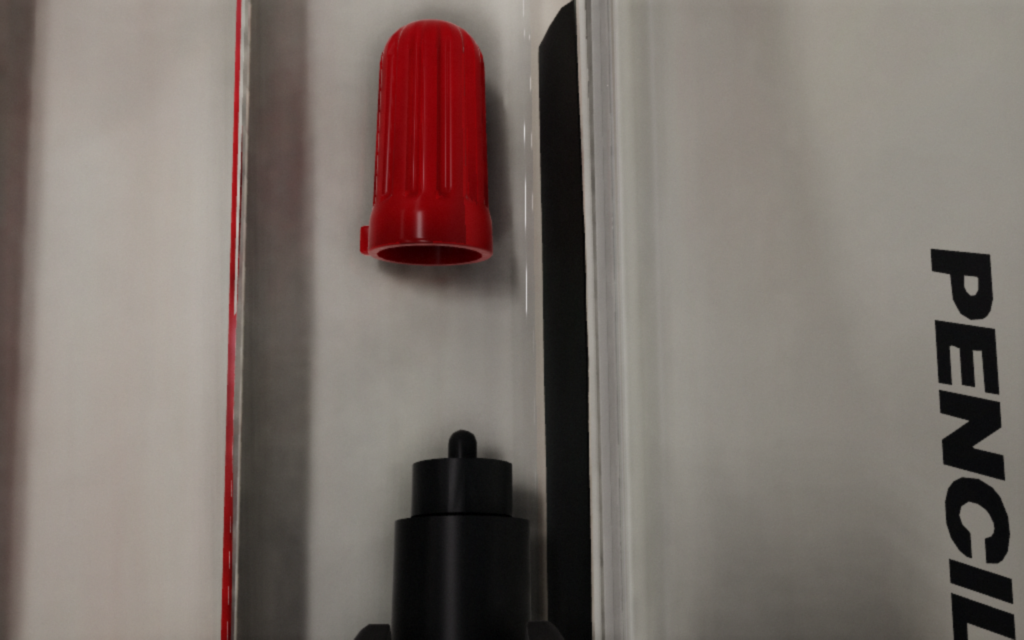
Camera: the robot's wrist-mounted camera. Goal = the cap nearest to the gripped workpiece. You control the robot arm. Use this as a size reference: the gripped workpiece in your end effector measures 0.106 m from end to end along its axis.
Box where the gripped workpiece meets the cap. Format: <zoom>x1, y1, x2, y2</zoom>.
<zoom>200, 90, 750, 640</zoom>
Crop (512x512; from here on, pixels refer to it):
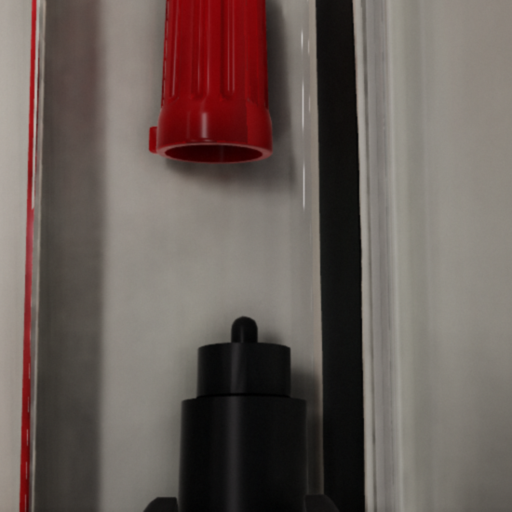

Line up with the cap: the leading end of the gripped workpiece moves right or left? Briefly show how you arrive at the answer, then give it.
Leading end at (244, 316), cap at (214, 154)
Gap along the axis ≈ 24.9 mm
Pushed straight in, it lands at (245, 151)
Its miss has a component of 31.3 px right
Scale that way ≈ 6.53 px/mm
Offset = 31.3 / 6.53 = 4.8 mm
Answer: Left

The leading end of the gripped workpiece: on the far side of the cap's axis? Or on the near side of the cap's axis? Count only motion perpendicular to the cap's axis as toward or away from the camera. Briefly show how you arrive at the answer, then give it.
Leading end at (244, 316), cap at (214, 154)
Gap along the axis ≈ 24.9 mm
Pushed straight in, it lands at (245, 151)
Its miss has a component of 2.8 px to the near side
Scale that way ≈ 1.19 px/mm
Offset = 2.8 / 1.19 = 2.4 mm
Answer: Near side

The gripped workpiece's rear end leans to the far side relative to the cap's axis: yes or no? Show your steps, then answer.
If it were straight, the gripped workpiece would be seen about 91° from end-on
It's seen about 79° from end-on
Its rear end leans 91 - 79 = 12° to the near side, so its leading end points to the far side
Answer: No
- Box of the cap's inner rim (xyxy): [164, 144, 261, 162]
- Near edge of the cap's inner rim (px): (213, 144)
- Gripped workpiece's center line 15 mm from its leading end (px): (243, 419)
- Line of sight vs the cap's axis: 80°
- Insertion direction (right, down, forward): [0.00, -0.99, 0.11]
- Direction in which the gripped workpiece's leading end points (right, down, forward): [-0.01, -0.95, 0.31]
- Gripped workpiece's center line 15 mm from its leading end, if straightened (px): (244, 418)
